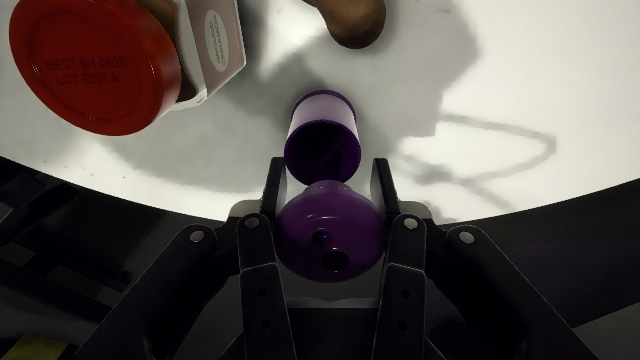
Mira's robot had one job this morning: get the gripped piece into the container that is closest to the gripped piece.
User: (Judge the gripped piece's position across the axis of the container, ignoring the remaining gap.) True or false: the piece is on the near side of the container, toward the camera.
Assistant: False

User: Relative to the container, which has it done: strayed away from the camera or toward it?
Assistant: away

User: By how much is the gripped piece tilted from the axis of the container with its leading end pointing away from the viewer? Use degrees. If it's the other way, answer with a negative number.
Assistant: 0

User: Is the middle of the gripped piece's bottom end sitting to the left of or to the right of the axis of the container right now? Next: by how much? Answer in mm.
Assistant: right, 3.2 mm

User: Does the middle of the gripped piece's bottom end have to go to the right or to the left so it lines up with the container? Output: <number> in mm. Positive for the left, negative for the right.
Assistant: 3.2
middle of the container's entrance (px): (322, 156)
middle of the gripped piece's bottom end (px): (328, 206)
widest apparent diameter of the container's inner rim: 72 px
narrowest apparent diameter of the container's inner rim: 64 px
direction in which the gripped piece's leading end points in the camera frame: [0.00, -0.53, 0.85]
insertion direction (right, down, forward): [0.02, -0.53, 0.85]
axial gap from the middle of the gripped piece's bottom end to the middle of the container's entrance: 32.7 mm
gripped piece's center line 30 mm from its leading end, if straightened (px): (328, 252)
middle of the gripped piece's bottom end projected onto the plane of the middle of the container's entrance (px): (328, 171)
